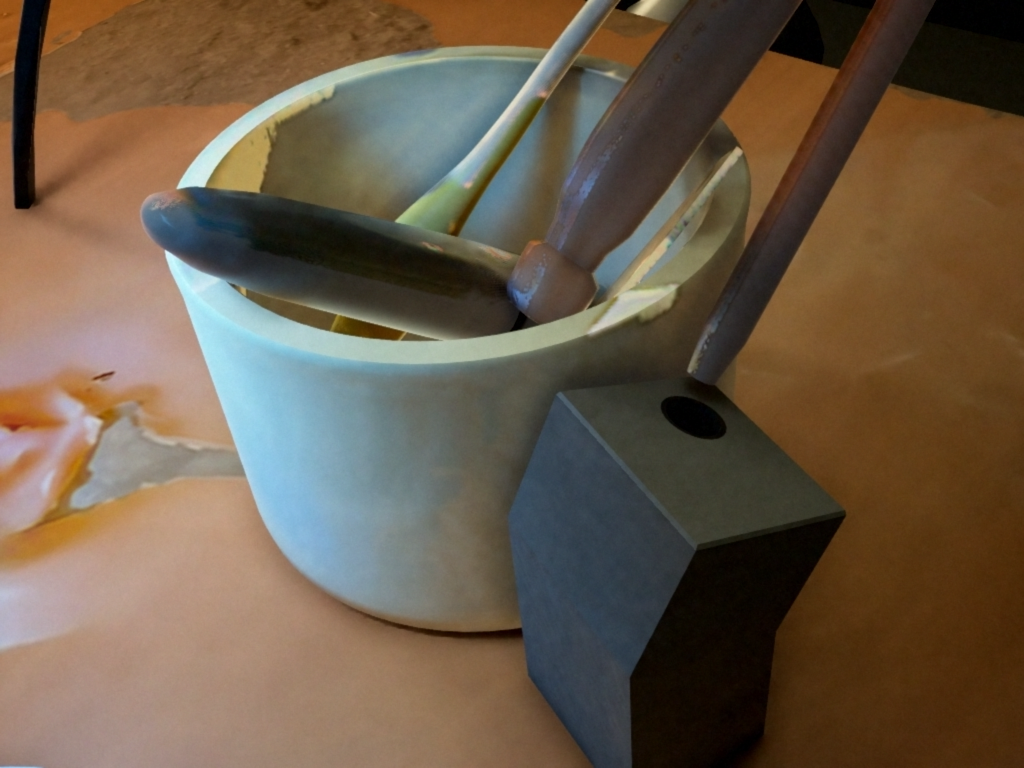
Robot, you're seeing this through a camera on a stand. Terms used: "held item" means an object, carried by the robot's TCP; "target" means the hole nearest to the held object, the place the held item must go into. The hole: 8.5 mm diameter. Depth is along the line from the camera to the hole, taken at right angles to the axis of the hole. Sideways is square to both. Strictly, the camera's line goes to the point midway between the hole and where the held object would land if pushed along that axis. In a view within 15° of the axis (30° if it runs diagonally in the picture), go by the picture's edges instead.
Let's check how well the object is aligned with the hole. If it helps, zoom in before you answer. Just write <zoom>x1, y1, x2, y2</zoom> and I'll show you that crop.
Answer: <zoom>560, 200, 860, 500</zoom>
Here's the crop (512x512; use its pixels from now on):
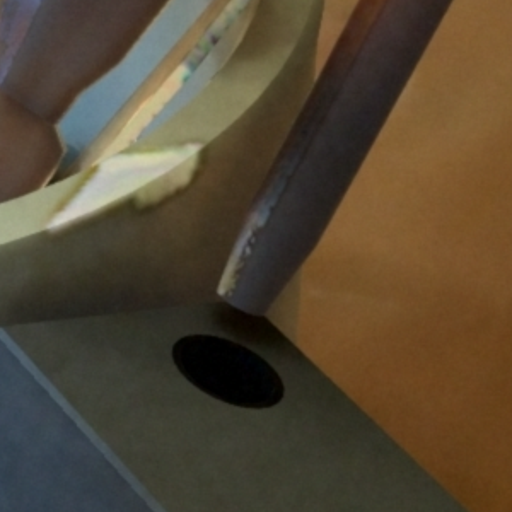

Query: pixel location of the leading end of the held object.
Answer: (241, 301)

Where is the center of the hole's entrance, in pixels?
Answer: (228, 370)

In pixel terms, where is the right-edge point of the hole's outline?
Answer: (273, 392)

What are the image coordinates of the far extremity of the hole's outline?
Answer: (238, 349)

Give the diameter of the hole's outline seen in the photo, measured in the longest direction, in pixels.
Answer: 101 px

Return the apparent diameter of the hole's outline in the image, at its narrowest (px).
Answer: 49 px

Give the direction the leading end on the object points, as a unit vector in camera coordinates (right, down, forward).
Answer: [-0.40, 0.84, 0.36]

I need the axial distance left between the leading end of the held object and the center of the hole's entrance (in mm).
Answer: 2.4 mm

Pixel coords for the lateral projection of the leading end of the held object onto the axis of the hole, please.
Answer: (238, 349)

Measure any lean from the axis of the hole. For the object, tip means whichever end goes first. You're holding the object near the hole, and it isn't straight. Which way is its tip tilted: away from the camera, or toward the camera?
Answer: toward

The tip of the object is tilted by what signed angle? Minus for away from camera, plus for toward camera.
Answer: +11°

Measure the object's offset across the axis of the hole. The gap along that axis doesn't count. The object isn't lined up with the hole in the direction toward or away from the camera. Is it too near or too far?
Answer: Too far

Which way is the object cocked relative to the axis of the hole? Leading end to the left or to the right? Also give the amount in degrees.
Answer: left, 3°

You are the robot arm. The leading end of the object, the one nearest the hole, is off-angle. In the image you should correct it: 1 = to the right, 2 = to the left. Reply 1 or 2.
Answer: 1

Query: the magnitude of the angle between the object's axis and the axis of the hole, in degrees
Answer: 11°
